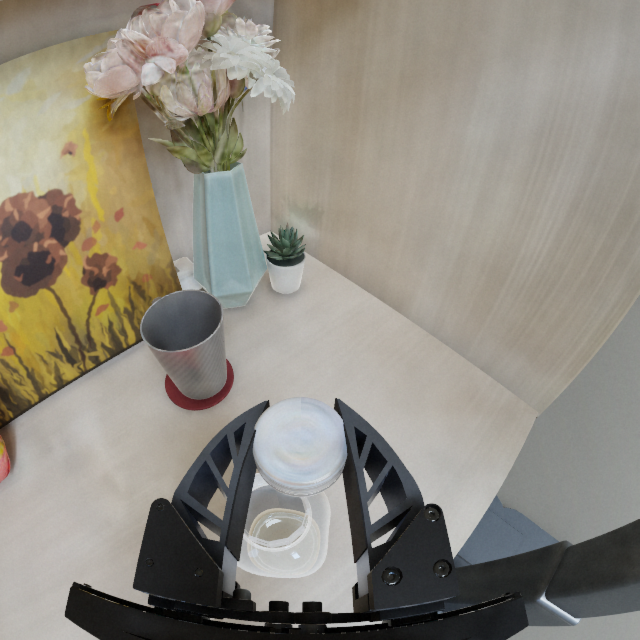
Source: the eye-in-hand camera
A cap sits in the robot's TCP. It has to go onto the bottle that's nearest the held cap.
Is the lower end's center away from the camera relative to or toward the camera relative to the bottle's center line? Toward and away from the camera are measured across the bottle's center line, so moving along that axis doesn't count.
Away

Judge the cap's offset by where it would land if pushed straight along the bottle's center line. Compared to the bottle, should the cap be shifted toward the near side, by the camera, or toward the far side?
Toward the near side, 21.5 mm.

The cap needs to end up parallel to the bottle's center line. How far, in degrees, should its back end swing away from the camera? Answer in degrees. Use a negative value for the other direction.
6

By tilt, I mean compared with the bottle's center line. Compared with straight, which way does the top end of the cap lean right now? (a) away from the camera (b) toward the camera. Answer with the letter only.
b
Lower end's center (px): (300, 452)
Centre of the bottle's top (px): (270, 507)
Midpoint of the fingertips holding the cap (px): (301, 408)
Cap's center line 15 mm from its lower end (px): (300, 443)
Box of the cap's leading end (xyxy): [254, 411, 346, 497]
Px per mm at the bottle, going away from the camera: 2.1
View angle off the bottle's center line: 13°
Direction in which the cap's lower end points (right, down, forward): [-0.05, 0.62, 0.78]

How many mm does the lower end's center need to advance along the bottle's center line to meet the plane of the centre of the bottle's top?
Can't tell exactly from nearly end-on: roughly 4 to 21 mm. A side view would settle it.
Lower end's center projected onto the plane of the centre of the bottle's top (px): (300, 460)
